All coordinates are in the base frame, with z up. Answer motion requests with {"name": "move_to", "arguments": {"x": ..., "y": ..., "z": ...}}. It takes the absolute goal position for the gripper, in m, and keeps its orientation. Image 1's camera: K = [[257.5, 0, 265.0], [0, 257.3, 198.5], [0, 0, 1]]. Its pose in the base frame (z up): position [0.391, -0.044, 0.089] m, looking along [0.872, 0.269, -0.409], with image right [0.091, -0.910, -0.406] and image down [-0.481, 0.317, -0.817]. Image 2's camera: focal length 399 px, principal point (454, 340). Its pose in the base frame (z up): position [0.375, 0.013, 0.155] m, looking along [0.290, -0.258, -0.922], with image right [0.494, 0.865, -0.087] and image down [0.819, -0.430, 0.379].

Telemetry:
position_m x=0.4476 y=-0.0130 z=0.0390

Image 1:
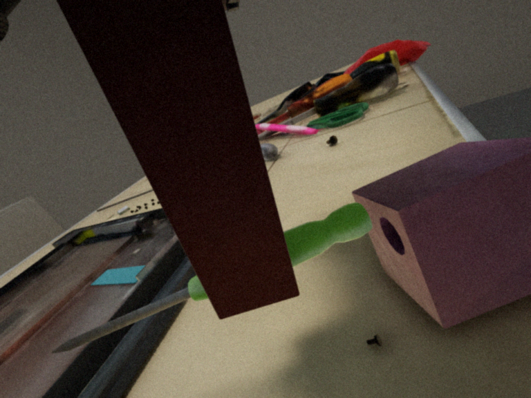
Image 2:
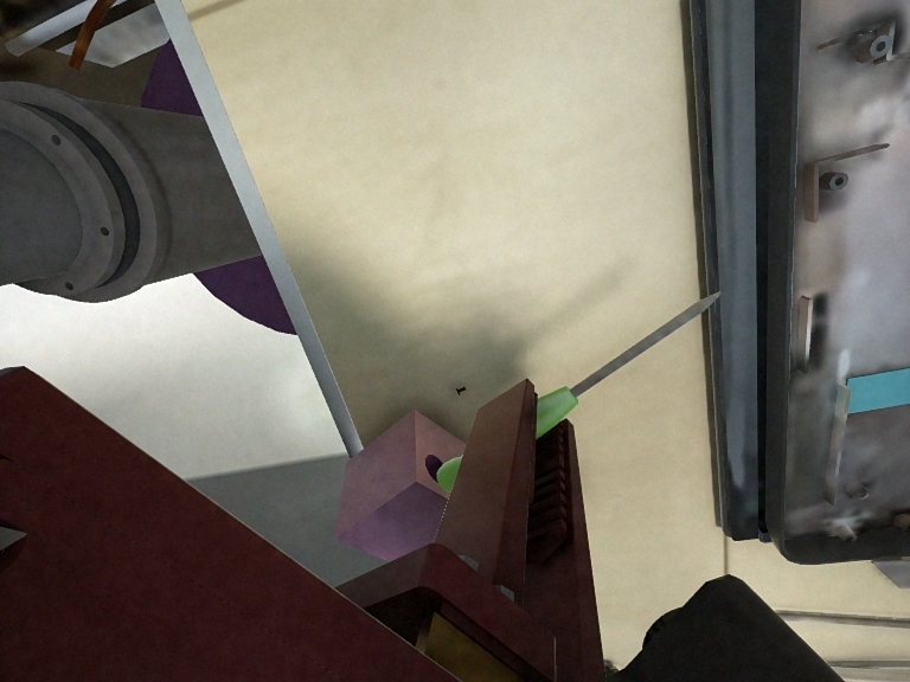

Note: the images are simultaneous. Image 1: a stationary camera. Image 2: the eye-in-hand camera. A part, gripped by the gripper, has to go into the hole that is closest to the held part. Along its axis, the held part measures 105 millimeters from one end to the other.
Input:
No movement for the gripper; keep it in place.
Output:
{"name": "move_to", "arguments": {"x": 0.4476, "y": -0.0130, "z": 0.0390}}
